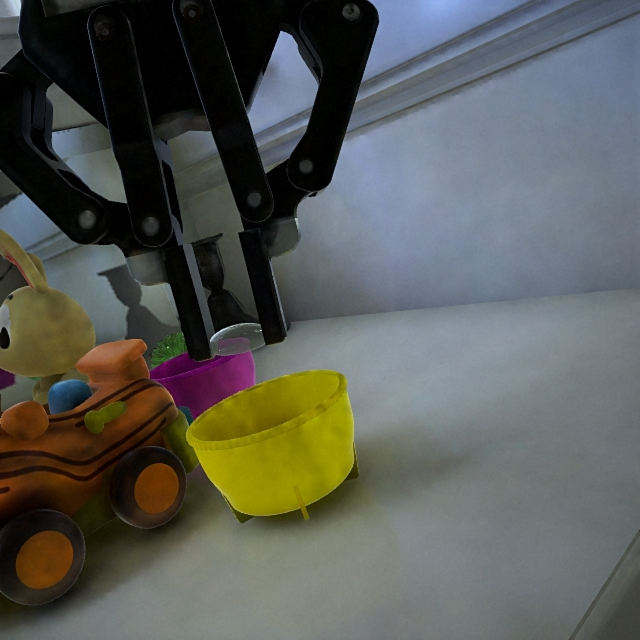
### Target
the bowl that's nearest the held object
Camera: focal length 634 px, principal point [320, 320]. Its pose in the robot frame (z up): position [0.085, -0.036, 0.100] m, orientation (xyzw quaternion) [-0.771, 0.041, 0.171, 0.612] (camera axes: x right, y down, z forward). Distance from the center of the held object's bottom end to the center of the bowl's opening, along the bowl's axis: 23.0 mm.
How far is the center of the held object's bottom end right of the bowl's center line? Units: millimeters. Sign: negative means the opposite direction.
-1.3
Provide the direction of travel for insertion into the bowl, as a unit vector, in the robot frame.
[0.00, 0.00, -1.00]
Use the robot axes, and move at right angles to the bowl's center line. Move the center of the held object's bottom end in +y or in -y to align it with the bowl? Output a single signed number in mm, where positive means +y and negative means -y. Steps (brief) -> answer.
Move right ≈ 1.3 mm, along [0.94, 0.34, 0.00]
Move away from the camera ≈ 7.4 mm, along [-0.34, 0.94, 0.00]
y: 1.3 × 0.34 + 7.4 × 0.94 = 7.4 mm
Final answer: 7.4
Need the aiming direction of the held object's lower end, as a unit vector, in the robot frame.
[0.02, -0.43, -0.90]
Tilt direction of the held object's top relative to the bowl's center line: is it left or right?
right
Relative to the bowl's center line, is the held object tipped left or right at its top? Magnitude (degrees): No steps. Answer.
7° right
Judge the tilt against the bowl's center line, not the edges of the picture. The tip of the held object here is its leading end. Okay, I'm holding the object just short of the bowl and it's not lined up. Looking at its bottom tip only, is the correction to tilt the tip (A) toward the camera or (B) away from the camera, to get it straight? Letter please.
B
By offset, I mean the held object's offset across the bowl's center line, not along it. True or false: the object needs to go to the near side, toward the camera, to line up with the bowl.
False
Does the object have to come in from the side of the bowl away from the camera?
No
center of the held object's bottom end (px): [241, 347]
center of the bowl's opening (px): [265, 403]
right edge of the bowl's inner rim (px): [337, 376]
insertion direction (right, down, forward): [0.31, 0.93, 0.19]
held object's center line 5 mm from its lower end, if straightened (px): [236, 334]
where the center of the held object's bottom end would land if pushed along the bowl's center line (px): [264, 410]
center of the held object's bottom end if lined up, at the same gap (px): [243, 342]
